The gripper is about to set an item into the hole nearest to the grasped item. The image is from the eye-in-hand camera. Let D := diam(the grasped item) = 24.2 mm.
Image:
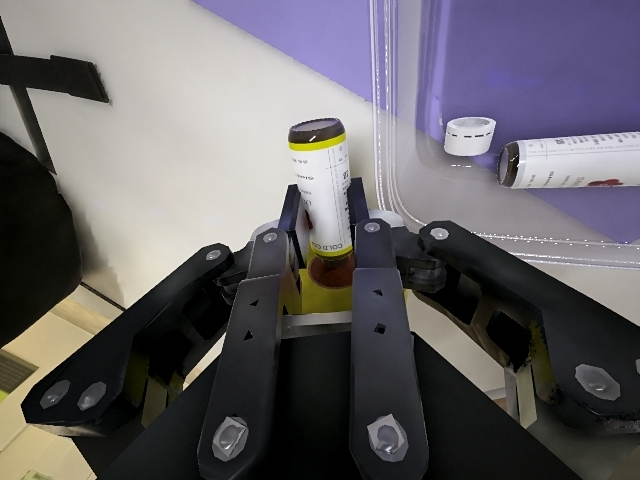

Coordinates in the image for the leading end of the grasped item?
(335, 257)
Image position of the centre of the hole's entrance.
(336, 266)
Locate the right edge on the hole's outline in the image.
(364, 263)
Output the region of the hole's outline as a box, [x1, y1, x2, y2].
[310, 249, 364, 287]
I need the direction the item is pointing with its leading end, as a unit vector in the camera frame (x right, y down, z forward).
[0.16, 0.81, 0.57]
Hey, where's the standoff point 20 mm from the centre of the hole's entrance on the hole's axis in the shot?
(333, 238)
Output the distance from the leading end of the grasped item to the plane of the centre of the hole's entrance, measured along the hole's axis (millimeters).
3.2 mm
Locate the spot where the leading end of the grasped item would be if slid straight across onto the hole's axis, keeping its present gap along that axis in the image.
(336, 262)
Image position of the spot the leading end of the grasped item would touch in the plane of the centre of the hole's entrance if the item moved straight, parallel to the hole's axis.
(336, 261)
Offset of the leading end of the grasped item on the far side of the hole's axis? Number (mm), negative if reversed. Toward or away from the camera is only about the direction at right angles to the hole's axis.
+4.0
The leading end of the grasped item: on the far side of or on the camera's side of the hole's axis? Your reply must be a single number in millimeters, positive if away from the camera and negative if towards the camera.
+4.0
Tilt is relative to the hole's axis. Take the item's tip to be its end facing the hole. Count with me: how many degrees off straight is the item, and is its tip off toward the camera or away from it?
2.2 degrees, toward the camera.
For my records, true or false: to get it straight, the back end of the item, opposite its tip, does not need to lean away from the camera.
True
